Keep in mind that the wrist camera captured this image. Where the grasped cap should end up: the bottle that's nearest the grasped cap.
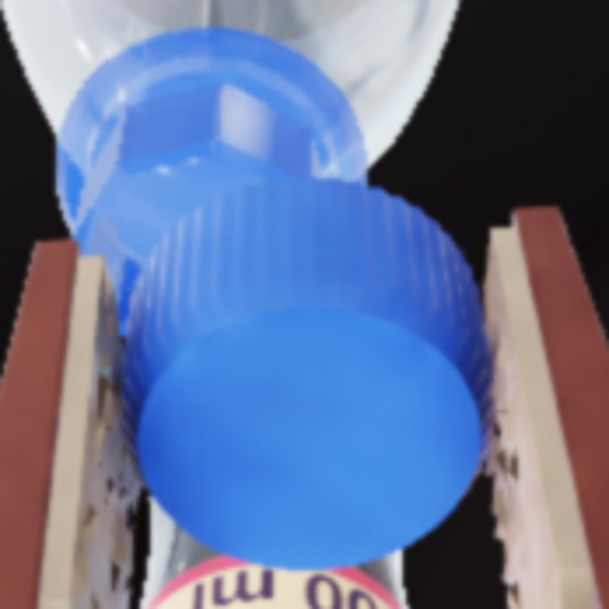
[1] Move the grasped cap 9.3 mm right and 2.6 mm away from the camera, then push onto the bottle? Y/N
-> No. That move goes the wrong way. Tilt the grasped cap's back end 3° toward the camera, pivoting on its leading end. Move the grasped cap 9.3 mm left and 2.6 mm away from the camera. Then guide it straight on.

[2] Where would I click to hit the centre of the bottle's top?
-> (204, 258)

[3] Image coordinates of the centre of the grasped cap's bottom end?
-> (304, 327)

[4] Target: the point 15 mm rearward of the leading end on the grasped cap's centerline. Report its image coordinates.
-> (308, 439)

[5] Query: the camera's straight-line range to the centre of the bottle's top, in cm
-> 16.4 cm

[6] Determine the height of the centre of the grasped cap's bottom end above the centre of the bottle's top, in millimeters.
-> 15.5 mm

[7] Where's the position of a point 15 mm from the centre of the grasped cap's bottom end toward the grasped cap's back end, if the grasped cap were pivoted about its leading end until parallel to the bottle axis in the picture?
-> (305, 429)

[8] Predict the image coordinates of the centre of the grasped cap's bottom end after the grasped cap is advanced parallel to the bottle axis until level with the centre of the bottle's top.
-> (304, 238)
